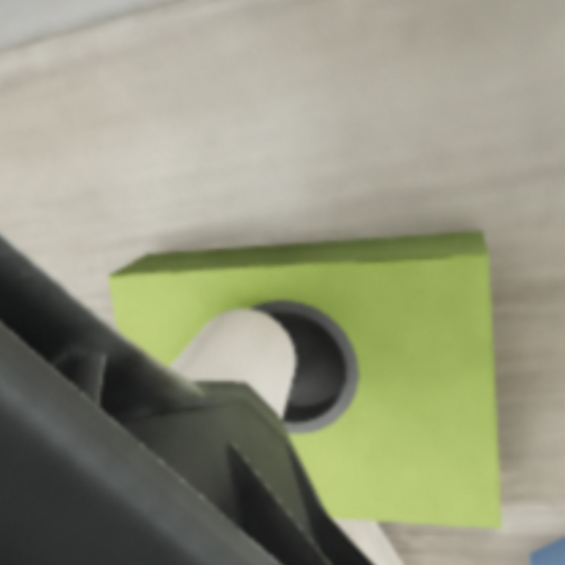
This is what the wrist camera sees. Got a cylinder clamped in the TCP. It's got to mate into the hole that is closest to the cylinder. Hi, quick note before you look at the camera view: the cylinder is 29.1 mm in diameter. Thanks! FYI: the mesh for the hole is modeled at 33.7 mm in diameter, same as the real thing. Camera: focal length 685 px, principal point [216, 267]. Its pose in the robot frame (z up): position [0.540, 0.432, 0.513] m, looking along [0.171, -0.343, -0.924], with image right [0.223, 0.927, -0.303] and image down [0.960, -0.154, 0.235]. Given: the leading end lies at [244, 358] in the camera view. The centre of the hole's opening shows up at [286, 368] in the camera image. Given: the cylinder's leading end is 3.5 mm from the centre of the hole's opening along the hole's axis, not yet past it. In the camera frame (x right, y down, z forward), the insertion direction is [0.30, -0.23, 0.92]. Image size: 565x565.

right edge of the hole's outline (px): [346, 375]
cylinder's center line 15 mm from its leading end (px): [235, 374]
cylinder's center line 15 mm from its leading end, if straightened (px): [229, 378]
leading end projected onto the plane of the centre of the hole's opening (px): [247, 354]

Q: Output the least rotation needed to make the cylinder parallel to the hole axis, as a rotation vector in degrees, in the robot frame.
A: [7, 3, 0]

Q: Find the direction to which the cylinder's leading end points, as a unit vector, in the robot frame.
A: [0.05, -0.13, -0.99]

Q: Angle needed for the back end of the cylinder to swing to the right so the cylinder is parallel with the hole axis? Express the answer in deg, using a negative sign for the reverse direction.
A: -7

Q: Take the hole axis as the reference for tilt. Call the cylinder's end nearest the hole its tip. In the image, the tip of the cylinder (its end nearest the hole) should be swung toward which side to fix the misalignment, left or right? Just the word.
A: right

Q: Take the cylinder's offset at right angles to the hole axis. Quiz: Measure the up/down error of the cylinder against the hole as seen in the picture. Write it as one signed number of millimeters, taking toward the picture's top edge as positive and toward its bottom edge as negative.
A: +3.0 mm

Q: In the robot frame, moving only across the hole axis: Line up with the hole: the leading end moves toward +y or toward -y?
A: +y
